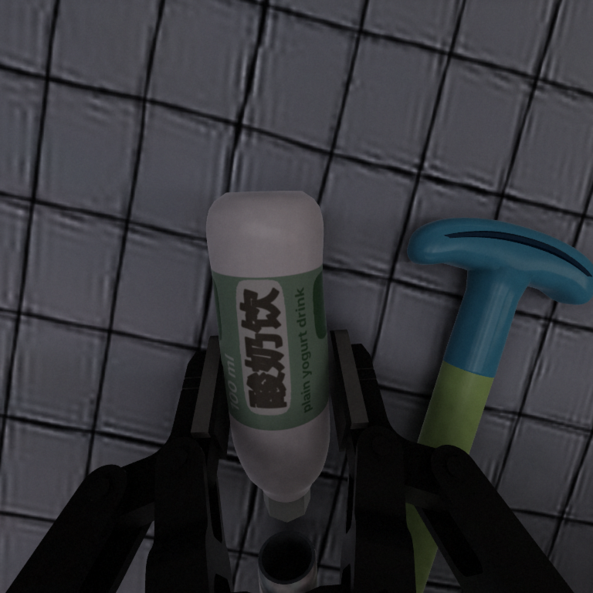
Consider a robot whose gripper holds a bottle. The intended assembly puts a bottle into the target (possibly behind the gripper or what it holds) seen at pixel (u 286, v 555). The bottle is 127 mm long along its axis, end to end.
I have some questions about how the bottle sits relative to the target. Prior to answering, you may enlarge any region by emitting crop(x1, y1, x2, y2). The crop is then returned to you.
crop(110, 253, 450, 593)
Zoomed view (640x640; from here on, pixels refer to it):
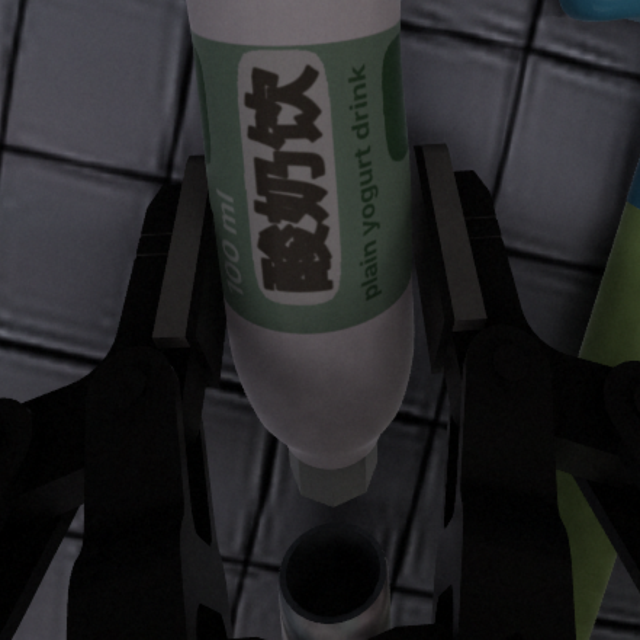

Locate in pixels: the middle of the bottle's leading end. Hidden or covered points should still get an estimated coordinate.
(333, 463)

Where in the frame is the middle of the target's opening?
(333, 569)

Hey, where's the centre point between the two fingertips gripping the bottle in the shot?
(320, 197)

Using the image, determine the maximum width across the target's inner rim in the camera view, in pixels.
96

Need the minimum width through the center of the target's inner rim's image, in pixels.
86

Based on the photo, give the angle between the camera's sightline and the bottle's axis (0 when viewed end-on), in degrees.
38.7

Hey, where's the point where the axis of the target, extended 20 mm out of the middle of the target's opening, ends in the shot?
(326, 489)

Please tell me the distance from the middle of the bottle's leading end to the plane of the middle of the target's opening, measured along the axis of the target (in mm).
22

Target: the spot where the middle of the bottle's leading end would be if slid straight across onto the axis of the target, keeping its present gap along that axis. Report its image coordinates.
(325, 479)

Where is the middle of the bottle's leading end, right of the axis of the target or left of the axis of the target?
Right

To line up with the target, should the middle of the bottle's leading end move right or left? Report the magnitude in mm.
2 mm left

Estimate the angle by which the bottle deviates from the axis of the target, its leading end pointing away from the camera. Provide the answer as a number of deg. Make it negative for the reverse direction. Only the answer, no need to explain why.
+12.1

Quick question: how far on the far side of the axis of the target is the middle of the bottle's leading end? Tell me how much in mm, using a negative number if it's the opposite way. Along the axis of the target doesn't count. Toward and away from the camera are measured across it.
+4
